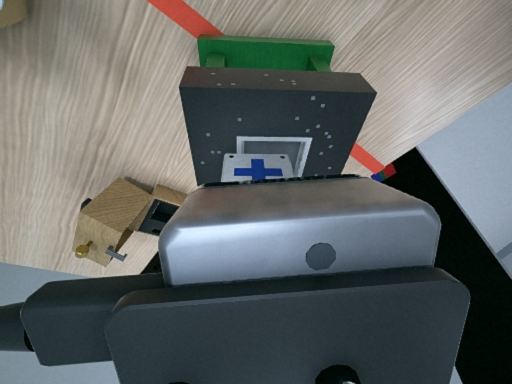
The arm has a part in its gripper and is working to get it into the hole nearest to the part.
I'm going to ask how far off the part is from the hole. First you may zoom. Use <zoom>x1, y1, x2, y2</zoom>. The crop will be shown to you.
<zoom>170, 70, 330, 230</zoom>
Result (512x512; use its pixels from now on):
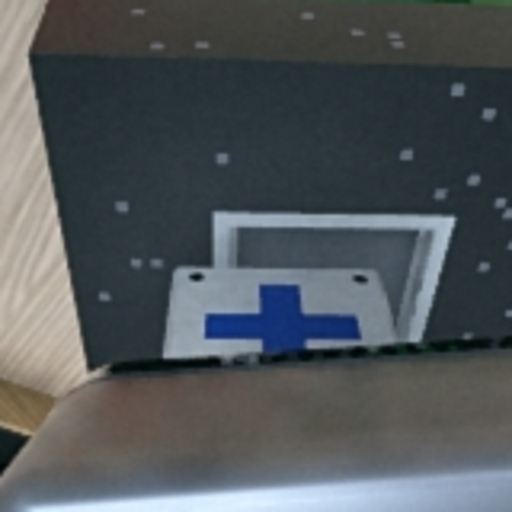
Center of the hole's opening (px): (323, 306)
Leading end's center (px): (273, 347)
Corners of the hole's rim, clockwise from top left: (230, 227), (435, 230), (398, 371), (228, 371)
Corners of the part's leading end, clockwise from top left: (173, 263), (380, 266), (357, 417), (182, 416)
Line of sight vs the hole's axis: 42°
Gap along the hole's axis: 14.5 mm
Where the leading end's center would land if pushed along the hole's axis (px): (270, 309)
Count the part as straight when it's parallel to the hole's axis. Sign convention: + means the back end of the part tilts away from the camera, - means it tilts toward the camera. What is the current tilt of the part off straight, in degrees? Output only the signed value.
-7
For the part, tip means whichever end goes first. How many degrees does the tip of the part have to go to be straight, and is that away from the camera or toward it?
7°, toward the camera
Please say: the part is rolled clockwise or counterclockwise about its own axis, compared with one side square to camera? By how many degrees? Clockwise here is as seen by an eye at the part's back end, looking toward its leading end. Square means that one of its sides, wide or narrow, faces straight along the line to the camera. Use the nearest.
Clockwise, 5°
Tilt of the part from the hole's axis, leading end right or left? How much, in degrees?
0°
